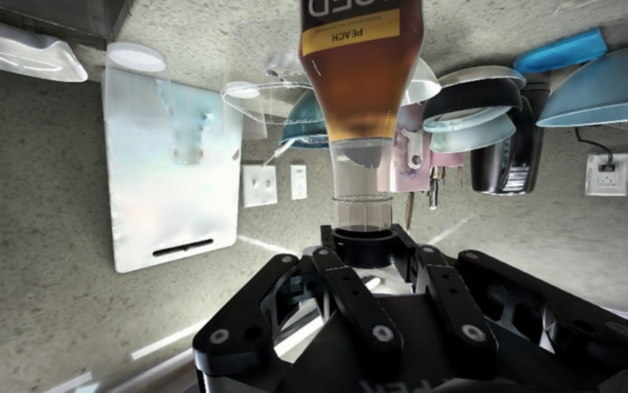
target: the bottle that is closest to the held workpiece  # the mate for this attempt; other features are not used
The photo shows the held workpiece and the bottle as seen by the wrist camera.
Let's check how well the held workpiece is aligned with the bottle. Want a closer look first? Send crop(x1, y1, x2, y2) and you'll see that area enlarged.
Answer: crop(290, 190, 410, 310)
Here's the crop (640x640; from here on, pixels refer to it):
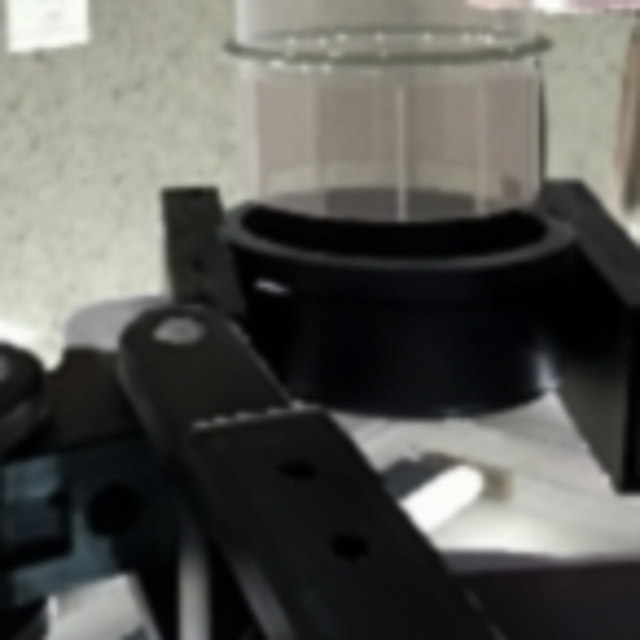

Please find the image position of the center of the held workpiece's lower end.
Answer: (390, 220)

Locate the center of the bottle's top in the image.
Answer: (387, 186)

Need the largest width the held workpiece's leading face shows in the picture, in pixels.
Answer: 358

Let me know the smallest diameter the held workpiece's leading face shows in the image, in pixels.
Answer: 83

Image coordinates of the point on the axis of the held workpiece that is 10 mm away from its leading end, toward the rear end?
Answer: (391, 303)

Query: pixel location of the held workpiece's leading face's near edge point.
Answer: (391, 268)

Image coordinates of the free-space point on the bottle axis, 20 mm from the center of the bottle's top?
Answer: (389, 345)

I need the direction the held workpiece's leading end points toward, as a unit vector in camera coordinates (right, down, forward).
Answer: [-0.02, -1.00, -0.09]

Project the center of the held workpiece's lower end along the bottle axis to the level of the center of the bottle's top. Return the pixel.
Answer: (390, 194)

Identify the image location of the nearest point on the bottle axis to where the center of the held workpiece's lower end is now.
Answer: (387, 211)

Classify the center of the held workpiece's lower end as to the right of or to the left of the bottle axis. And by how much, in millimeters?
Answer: 0.4 mm right

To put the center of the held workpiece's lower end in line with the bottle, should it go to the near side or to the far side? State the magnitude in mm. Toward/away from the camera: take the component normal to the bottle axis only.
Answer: Unclear from this view: probably between 5.0 mm to the near side and 6.0 mm to the far side. I'd look again from closer, or from another side.
